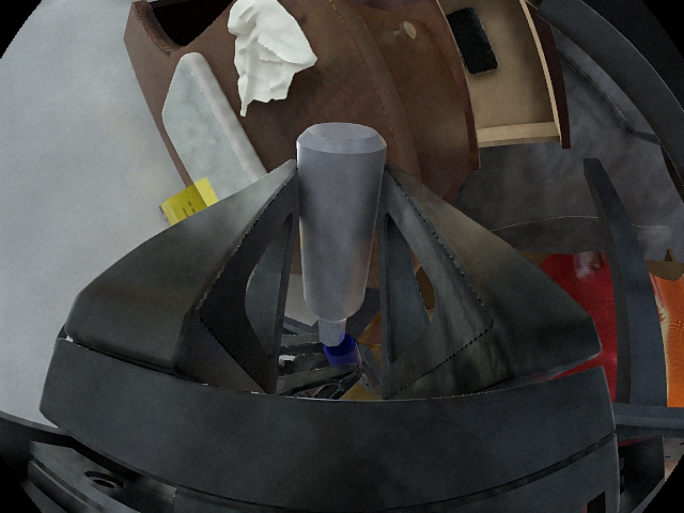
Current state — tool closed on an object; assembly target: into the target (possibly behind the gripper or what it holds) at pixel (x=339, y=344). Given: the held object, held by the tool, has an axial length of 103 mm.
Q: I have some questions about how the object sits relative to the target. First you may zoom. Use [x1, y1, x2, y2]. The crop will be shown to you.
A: [280, 240, 420, 380]
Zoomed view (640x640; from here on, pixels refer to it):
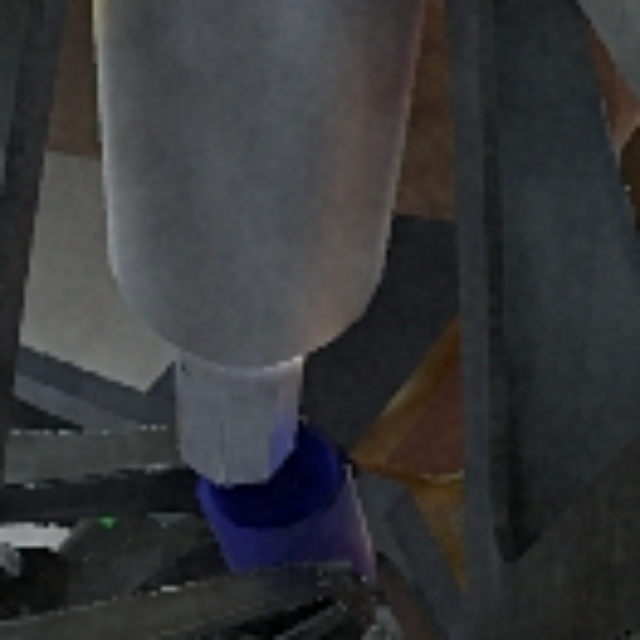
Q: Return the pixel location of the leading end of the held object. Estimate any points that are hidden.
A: [234, 436]
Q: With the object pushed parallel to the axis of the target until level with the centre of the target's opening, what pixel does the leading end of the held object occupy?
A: [245, 465]
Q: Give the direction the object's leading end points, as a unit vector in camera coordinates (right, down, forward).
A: [-0.05, 0.76, 0.65]
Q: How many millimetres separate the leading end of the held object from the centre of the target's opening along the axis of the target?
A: 5.8 mm
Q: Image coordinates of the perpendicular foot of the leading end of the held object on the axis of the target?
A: [261, 447]
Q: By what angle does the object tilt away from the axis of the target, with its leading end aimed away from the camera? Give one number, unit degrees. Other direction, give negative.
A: 10
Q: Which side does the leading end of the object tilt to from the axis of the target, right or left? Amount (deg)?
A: left, 12 deg
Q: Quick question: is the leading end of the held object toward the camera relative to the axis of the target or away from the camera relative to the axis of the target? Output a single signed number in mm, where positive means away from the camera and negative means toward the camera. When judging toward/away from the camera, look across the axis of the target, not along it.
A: 3.0
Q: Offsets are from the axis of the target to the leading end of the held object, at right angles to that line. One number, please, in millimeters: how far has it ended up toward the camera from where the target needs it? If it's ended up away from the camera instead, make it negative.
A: -3.0 mm
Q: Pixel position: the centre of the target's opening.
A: [271, 477]
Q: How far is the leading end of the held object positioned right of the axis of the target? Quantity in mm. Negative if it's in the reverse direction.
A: -2.5
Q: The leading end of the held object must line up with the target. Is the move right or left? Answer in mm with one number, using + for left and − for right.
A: -2.5
